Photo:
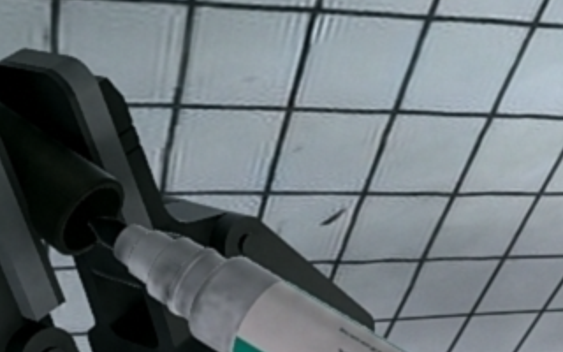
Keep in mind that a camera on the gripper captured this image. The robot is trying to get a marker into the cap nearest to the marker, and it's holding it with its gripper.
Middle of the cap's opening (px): [92, 218]
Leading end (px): [90, 219]
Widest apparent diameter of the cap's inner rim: 75 px
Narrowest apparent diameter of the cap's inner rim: 38 px
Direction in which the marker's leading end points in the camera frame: [-0.85, -0.48, 0.22]
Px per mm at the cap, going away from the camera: 2.9
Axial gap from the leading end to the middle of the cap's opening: 0.8 mm
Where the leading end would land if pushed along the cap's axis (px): [87, 217]
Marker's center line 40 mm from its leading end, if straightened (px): [268, 347]

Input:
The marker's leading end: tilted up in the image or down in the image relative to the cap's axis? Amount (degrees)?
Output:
Down, 4°

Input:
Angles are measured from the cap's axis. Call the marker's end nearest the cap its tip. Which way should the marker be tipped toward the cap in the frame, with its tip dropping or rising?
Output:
rising

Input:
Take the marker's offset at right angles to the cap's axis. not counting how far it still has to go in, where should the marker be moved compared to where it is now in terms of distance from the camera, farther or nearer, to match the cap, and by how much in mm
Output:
farther, 1.6 mm

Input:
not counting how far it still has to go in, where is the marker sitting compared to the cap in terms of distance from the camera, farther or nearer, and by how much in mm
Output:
nearer, 1.6 mm
